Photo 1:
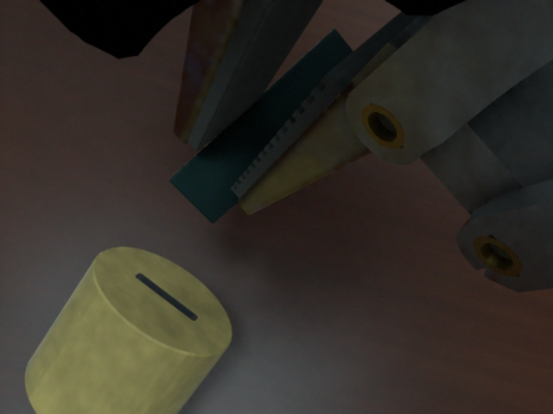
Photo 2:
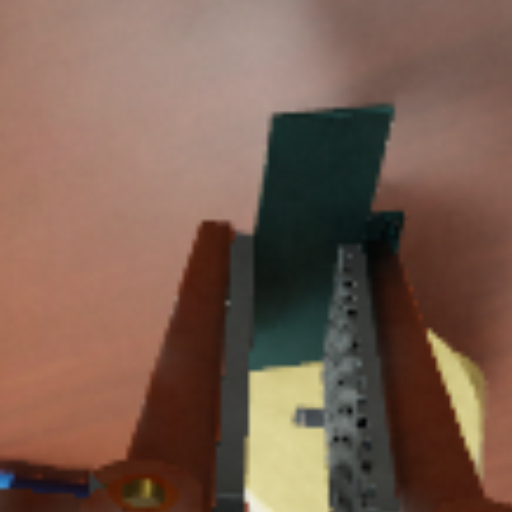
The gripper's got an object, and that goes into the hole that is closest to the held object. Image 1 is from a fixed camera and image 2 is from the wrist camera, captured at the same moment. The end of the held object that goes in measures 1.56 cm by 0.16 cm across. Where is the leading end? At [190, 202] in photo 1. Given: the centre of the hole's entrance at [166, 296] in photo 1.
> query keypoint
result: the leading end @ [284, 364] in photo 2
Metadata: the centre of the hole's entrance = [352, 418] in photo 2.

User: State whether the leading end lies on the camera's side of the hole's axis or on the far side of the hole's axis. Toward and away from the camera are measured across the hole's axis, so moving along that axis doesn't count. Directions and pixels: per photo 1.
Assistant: Camera's side
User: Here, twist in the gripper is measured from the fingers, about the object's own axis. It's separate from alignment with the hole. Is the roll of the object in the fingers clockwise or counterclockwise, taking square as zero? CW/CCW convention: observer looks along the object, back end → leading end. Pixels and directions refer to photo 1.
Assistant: Counterclockwise
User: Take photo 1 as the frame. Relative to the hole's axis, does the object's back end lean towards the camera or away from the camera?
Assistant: Away
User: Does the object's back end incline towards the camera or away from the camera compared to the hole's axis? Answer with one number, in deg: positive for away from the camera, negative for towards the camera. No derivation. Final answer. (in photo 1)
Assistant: 8
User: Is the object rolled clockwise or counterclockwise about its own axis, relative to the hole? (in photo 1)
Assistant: Counterclockwise
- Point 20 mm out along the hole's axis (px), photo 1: [207, 238]
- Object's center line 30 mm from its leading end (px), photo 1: [281, 120]
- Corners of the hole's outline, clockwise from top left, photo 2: [301, 407], [405, 412], [404, 430], [299, 425]
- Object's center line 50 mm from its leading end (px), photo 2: [329, 131]
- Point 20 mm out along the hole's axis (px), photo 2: [342, 363]
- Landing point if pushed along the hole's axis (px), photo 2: [302, 436]
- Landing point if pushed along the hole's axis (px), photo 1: [136, 282]
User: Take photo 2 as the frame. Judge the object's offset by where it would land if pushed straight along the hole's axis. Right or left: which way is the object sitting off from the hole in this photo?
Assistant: left
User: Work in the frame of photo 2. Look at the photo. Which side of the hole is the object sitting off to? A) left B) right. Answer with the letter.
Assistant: A
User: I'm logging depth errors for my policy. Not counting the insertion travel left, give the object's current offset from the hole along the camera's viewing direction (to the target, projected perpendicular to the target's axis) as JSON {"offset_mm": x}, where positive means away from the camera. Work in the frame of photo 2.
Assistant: {"offset_mm": -1.4}
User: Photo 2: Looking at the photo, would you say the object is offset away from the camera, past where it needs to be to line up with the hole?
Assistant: No
